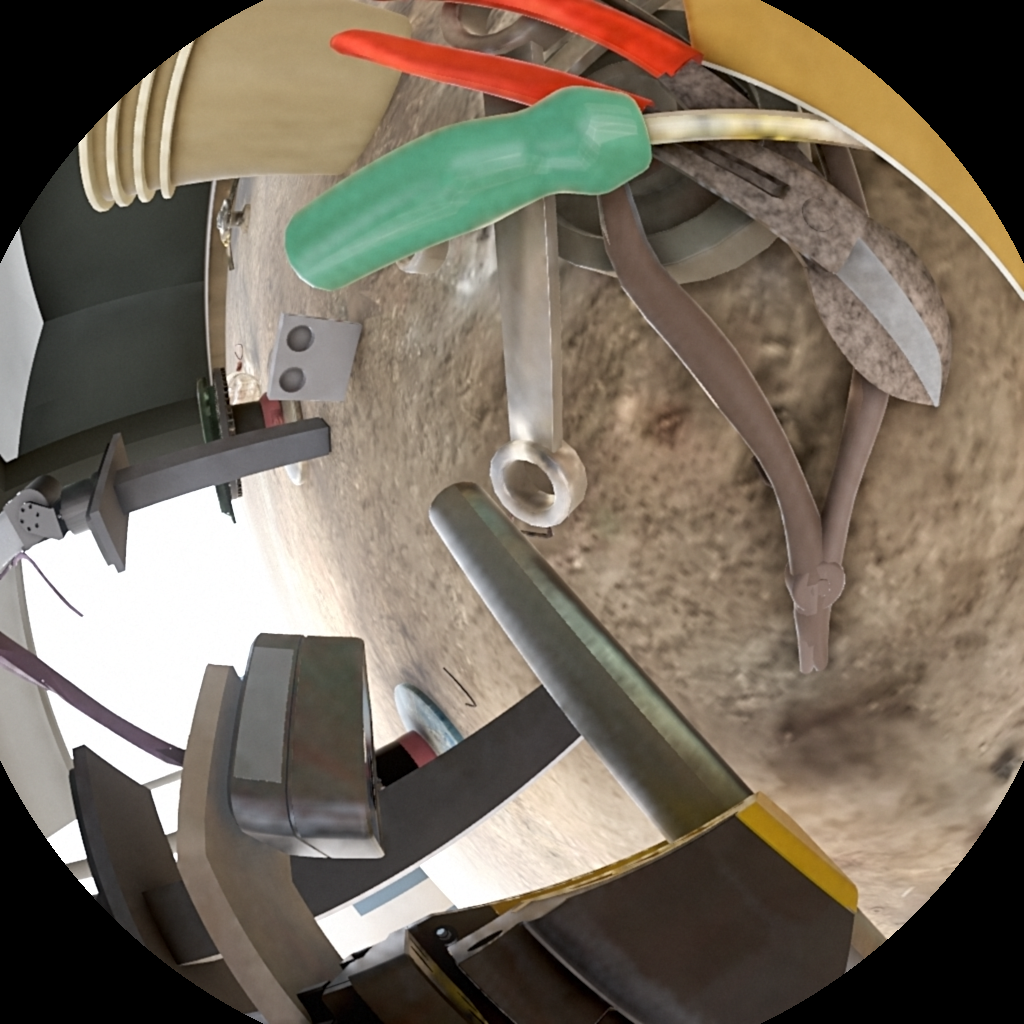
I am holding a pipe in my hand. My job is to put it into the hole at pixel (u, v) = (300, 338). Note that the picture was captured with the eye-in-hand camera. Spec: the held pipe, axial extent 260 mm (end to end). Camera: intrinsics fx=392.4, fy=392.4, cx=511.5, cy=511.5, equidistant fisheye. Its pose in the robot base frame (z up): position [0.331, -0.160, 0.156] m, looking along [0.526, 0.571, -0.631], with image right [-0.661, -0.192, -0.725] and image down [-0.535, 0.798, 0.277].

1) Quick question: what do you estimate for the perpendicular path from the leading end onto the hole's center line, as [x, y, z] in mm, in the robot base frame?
[0.0, -15.9, -3.5]
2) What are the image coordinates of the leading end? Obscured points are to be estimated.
(457, 505)
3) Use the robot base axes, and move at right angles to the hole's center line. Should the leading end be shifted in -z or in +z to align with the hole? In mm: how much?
-z, 3.5 mm
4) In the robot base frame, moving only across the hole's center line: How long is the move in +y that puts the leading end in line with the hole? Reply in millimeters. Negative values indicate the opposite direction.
-15.9
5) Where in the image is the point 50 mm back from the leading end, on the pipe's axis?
(519, 585)
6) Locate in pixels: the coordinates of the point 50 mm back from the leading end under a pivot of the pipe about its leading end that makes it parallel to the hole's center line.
(539, 578)
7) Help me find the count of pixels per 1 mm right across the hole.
1.1
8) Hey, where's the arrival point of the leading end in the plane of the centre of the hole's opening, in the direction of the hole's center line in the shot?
(297, 355)
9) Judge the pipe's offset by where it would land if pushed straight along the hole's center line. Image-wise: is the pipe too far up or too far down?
Too far down
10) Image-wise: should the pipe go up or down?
Up
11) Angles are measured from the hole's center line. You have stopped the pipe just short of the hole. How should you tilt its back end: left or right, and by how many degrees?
Right, 10°
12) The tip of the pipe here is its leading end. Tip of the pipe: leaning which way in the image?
Right
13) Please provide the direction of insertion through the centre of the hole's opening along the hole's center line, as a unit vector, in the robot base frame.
[1.00, 0.00, 0.00]
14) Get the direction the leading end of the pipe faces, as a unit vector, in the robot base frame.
[0.98, 0.01, -0.19]
